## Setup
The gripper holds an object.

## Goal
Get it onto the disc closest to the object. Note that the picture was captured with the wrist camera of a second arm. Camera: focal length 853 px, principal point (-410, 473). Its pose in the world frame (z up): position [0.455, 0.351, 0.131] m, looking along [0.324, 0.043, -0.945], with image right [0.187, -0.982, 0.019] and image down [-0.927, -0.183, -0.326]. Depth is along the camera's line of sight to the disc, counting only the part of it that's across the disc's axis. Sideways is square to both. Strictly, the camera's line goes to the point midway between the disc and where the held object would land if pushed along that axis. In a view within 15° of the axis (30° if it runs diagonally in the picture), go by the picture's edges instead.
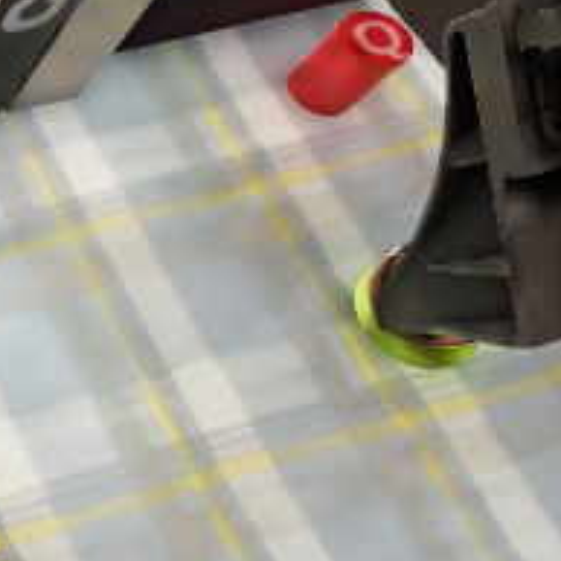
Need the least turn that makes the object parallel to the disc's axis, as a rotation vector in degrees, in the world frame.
[6, 9, 0]
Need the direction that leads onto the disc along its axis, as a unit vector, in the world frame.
[0.00, 0.00, -1.00]
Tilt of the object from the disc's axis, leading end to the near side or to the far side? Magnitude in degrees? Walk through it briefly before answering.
If it were straight, the object would be seen about 53° from end-on
It's seen about 43° from end-on
Its back end leans 53 - 43 = 10° to the near side, so its leading end points to the far side
Final answer: 10° to the far side
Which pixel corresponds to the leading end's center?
(434, 295)
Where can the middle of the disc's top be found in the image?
(424, 308)
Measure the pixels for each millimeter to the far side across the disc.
2.1
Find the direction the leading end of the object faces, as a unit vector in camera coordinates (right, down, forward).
[0.11, 0.20, 0.97]
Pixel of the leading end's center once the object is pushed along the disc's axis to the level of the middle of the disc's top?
(423, 301)
